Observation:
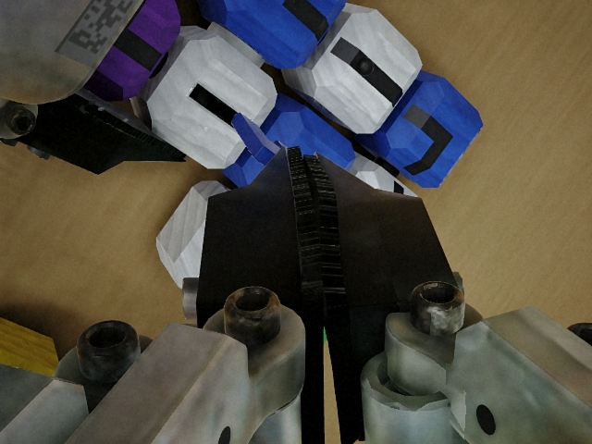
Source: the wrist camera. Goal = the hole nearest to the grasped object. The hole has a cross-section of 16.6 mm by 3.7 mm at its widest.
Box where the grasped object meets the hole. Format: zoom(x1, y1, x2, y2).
zoom(150, 20, 320, 190)
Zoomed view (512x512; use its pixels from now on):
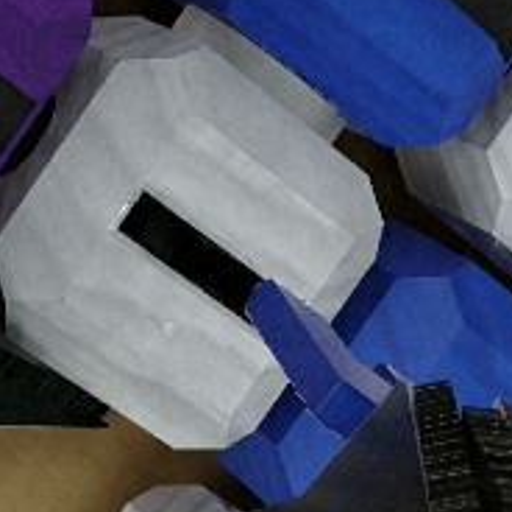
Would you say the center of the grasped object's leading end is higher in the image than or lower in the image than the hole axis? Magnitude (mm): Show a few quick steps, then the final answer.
Leading end at [330, 341], hole at [210, 268]
Gap along the axis ≈ 27.7 mm
Pushed straight in, it lands at [201, 252]
Its miss has a component of 16.2 px up in the image
Scale that way ≈ 11.95 px/mm
Offset = 16.2 / 11.95 = 1.4 mm
Answer: higher, 1.4 mm
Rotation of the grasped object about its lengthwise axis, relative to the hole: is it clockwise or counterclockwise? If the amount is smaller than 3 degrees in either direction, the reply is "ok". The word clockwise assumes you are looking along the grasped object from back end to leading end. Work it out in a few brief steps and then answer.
Across its leading end, its midline runs from [321, 353] to [339, 330]
Matched to the hole, that would run from [321, 353] to [339, 330]
So it's rolled about 0°
Answer: ok
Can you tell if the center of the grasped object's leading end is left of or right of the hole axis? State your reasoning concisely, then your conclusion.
Leading end at [330, 341], hole at [210, 268]
Gap along the axis ≈ 27.7 mm
Pushed straight in, it lands at [201, 252]
Its miss has a component of 8.4 px left
Scale that way ≈ 11.56 px/mm
Offset = 8.4 / 11.56 = 0.7 mm
Answer: left
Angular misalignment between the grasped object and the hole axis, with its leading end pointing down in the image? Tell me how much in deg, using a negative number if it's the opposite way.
-4
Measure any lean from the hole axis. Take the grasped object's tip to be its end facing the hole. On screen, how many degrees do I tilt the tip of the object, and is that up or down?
4°, down
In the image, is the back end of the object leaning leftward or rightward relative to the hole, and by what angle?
Leftward, 8°
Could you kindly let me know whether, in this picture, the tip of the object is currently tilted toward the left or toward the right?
The tip is tilted toward the right.
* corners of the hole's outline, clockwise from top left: [146, 190], [298, 303], [271, 341], [118, 230]
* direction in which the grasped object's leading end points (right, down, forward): [-0.29, -0.45, 0.84]
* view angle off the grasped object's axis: 25 degrees
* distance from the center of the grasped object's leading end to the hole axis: 1.5 mm
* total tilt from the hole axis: 9 degrees
